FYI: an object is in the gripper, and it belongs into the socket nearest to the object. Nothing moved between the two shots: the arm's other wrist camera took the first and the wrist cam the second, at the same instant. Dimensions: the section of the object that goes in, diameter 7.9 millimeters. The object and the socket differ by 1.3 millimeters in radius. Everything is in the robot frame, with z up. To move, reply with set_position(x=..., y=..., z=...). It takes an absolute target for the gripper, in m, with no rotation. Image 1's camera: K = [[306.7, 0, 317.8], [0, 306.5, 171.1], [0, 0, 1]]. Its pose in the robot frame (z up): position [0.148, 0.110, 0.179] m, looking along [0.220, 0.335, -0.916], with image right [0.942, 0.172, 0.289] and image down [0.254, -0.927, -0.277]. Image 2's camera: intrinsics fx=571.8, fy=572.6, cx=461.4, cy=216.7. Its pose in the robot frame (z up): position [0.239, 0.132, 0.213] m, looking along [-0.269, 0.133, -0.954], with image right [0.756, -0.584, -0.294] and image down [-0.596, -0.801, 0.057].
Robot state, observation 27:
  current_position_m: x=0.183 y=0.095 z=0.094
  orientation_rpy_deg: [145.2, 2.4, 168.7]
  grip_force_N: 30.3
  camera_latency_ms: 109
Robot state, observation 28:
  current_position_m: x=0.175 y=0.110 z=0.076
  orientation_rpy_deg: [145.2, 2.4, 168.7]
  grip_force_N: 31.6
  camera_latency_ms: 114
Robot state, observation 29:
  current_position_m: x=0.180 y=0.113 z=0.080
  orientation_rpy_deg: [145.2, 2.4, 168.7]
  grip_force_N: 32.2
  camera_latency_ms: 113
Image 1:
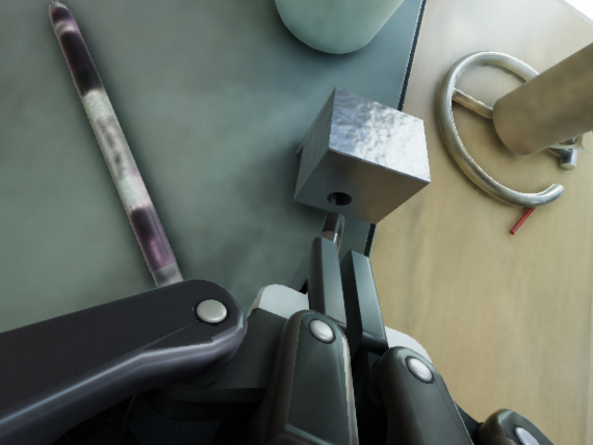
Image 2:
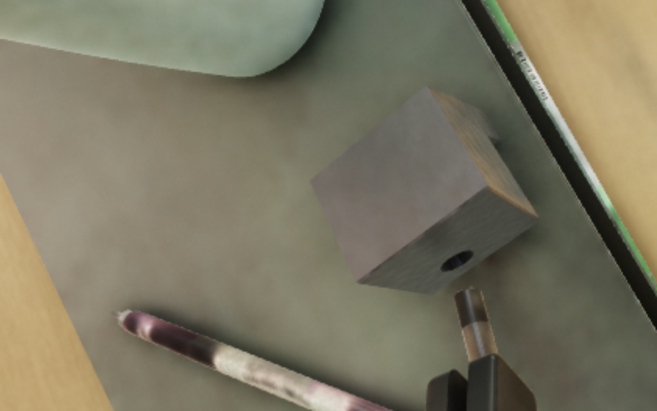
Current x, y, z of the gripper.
x=0.180 y=0.113 z=0.080
